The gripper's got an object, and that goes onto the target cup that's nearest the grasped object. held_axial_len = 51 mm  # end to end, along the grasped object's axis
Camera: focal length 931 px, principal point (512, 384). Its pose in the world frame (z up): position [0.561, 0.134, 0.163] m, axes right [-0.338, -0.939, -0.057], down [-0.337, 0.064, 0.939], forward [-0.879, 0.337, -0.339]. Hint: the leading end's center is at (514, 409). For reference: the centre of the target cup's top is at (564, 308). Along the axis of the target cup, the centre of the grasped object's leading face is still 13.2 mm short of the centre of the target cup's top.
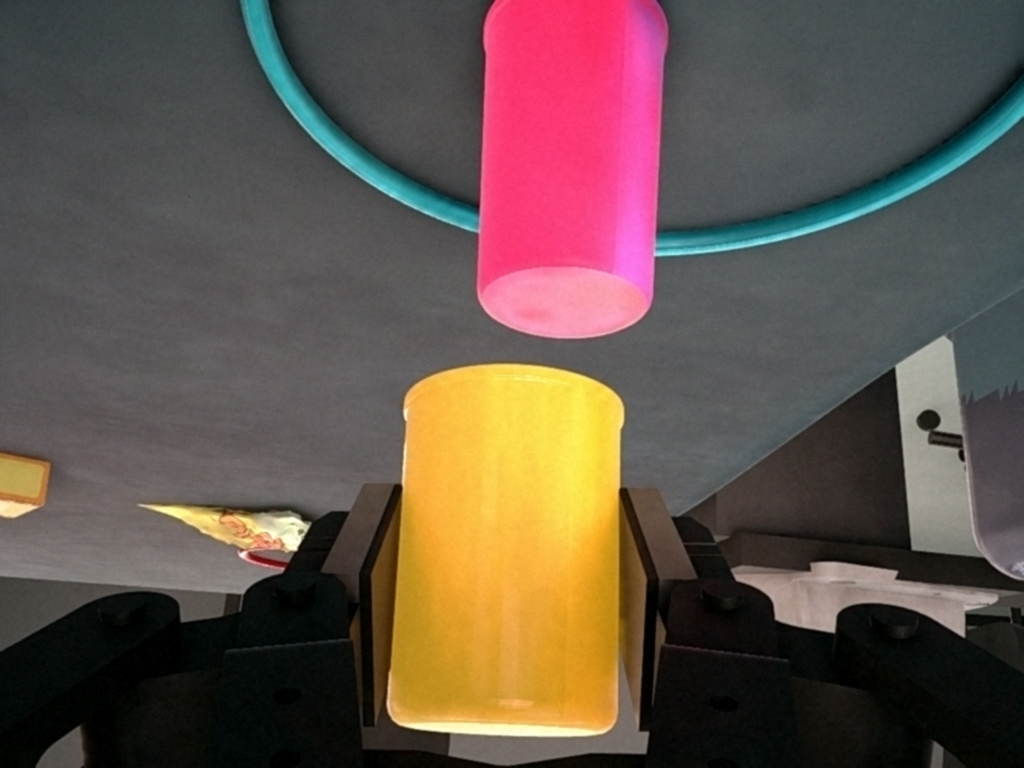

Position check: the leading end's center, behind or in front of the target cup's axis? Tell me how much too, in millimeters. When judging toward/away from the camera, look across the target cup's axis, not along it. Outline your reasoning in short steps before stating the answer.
Leading end at (514, 409), target cup at (564, 308)
Gap along the axis ≈ 13.2 mm
Pushed straight on, it lands at (518, 338)
Its miss has a component of 31.6 px away from the viewer
Scale that way ≈ 2.38 px/mm
Offset = 31.6 / 2.38 = 13.3 mm
So: 13.3 mm behind
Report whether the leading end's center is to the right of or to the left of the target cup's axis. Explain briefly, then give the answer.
Leading end at (514, 409), target cup at (564, 308)
Gap along the axis ≈ 13.2 mm
Pushed straight on, it lands at (518, 338)
Its miss has a component of 44.2 px to the left
Scale that way ≈ 5.93 px/mm
Offset = 44.2 / 5.93 = 7.5 mm
So: Left
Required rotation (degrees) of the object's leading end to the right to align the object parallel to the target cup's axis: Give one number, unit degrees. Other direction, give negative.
1
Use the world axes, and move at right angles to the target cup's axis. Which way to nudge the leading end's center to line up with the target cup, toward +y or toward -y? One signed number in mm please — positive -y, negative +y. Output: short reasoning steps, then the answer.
Move to the right ≈ 7.5 mm, along [-0.33, -0.94, 0.00]
Move away from the viewer ≈ -13.3 mm, along [-0.94, 0.33, 0.00]
y: 7.5 × -0.94 + -13.3 × 0.33 = -11.4 mm
So: 11.4
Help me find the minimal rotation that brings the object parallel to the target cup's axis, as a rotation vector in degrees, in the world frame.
[-2, -3, 0]
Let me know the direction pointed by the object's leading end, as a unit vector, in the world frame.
[-0.05, 0.04, -1.00]
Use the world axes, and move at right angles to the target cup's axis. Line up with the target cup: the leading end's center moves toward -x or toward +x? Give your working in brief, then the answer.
Move to the right ≈ 7.5 mm, along [-0.33, -0.94, 0.00]
Move away from the viewer ≈ -13.3 mm, along [-0.94, 0.33, 0.00]
x: 7.5 × -0.33 + -13.3 × -0.94 = 10.0 mm
So: +x
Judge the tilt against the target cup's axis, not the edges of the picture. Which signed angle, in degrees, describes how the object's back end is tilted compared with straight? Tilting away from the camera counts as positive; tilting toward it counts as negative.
-4°
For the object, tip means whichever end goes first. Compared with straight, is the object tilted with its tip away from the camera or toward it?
It's tilted with its tip away from the camera.
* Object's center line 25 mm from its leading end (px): (508, 554)
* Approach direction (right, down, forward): [0.06, -0.94, 0.34]
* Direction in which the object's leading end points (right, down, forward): [0.04, -0.92, 0.40]
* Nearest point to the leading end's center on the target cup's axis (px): (560, 385)
